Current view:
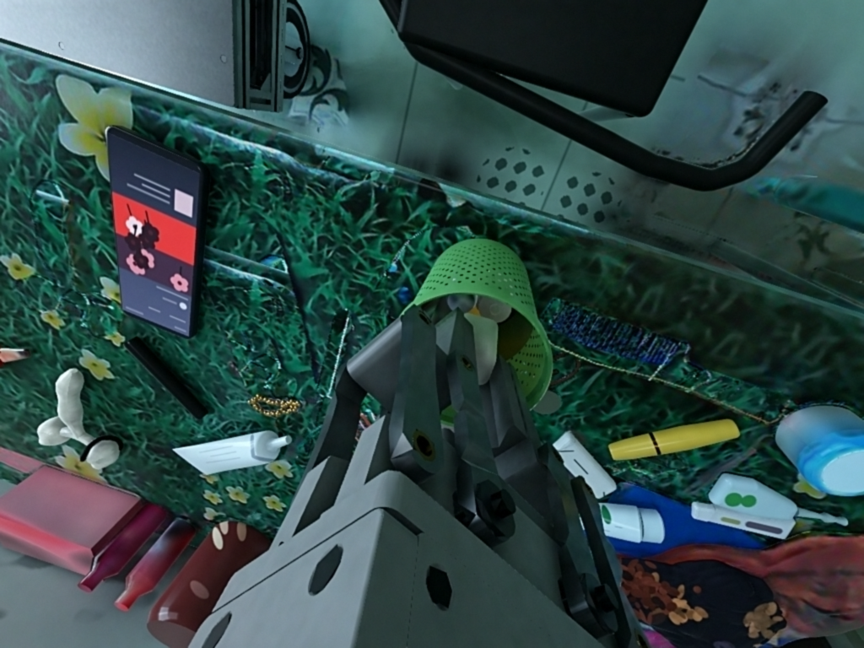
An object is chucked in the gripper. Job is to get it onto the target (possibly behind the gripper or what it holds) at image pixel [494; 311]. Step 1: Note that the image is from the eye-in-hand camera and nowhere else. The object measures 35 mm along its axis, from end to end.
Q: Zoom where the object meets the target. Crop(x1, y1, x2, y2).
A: crop(430, 280, 530, 380)
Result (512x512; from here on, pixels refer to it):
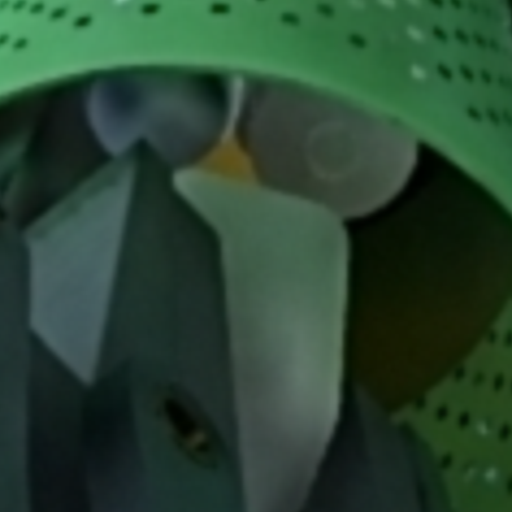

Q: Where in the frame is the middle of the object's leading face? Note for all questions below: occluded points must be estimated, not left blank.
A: [234, 264]

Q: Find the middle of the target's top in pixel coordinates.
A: [331, 163]

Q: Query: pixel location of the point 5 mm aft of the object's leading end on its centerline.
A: [230, 287]

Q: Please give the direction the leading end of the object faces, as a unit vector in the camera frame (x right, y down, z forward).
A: [0.19, -0.47, 0.86]

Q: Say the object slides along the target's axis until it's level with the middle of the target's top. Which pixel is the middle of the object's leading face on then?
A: [249, 151]

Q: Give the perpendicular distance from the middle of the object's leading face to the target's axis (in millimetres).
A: 10.0 mm
